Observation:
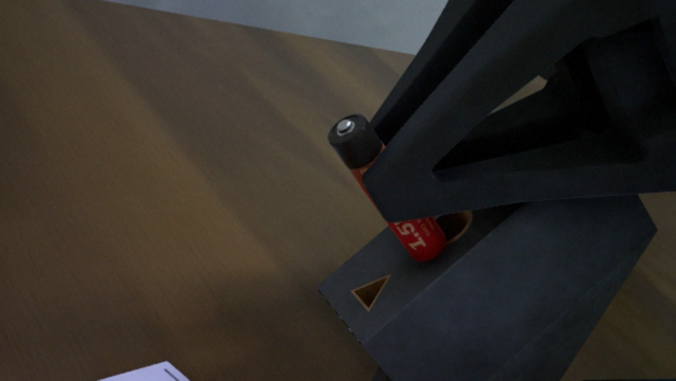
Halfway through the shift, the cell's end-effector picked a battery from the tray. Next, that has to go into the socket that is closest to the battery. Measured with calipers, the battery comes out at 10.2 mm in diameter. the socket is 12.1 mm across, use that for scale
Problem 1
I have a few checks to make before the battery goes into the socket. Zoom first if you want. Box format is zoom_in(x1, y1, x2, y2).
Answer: zoom_in(380, 180, 520, 320)
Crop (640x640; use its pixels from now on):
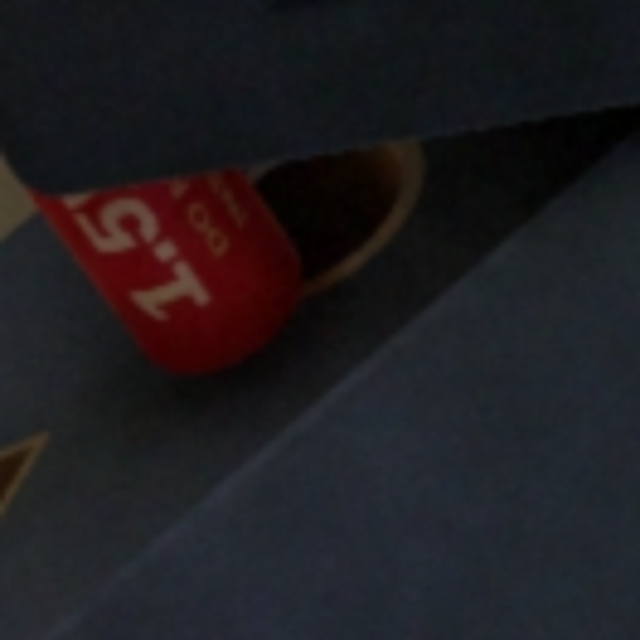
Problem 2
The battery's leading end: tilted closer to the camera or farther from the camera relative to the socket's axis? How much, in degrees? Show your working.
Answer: If it were straight, the battery would be seen about 56° from end-on
It's seen about 51° from end-on
Its tail end leans 56 - 51 = 5° closer to the camera, so its leading end points farther from the camera
=> 5° farther
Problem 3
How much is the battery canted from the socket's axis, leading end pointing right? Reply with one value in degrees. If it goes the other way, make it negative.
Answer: -1
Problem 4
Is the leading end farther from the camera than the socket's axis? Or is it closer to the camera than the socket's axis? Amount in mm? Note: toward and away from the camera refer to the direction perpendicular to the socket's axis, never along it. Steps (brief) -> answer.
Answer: Leading end at (224, 308), socket at (308, 212)
Gap along the axis ≈ 0.6 mm
Pushed straight in, it lands at (230, 315)
Its miss has a component of 38.1 px closer to the camera
Scale that way ≈ 9.9 px/mm
Offset = 38.1 / 9.9 = 3.8 mm
=> 3.8 mm closer
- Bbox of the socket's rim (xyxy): [215, 134, 404, 291]
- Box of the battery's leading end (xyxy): [143, 238, 307, 379]
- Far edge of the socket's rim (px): (273, 166)
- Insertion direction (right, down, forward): [0.54, 0.70, 0.46]
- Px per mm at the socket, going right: 17.7
